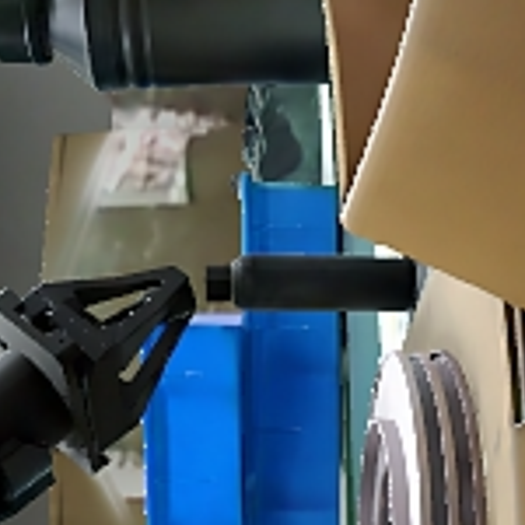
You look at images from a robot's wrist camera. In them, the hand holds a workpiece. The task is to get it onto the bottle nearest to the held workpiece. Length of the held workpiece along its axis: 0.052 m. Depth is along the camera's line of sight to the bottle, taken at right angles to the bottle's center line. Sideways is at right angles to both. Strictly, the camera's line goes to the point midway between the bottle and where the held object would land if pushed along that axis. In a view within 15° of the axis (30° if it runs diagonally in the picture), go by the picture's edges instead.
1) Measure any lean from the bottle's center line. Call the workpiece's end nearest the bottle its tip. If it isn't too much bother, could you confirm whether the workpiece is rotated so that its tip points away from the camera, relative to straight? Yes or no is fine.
Yes

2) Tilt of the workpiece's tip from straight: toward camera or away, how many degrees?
Away, 18.8°

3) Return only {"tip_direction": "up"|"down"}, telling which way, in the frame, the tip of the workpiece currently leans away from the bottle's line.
{"tip_direction": "up"}

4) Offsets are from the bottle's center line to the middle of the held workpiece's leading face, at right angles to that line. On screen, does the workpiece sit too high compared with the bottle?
No
